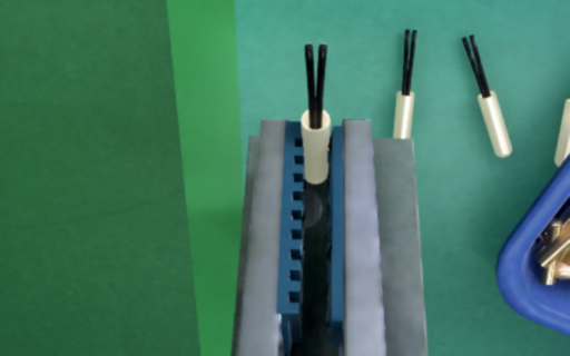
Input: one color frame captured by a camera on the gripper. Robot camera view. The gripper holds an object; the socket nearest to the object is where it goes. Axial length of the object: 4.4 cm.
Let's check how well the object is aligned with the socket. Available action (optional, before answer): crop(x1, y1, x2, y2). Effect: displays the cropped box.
crop(190, 60, 390, 260)
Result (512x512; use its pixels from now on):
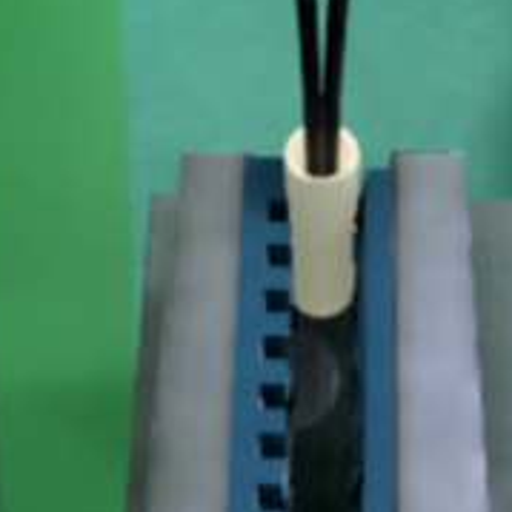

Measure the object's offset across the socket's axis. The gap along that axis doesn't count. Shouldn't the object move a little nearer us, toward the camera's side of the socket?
Yes

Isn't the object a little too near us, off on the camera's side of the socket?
No

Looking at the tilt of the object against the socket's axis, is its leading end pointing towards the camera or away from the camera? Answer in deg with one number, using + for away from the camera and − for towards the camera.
-1

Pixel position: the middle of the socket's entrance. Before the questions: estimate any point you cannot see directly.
[281, 378]

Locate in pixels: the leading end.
[321, 296]

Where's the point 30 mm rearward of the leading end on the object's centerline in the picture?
[321, 95]

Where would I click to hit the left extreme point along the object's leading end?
[289, 296]

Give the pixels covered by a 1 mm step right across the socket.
10.4

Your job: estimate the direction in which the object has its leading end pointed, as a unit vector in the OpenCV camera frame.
[0.04, 0.49, 0.87]

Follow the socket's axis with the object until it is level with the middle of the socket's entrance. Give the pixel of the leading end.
[320, 358]

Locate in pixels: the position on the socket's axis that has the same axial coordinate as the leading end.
[279, 317]

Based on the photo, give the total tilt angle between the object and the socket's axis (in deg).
1°
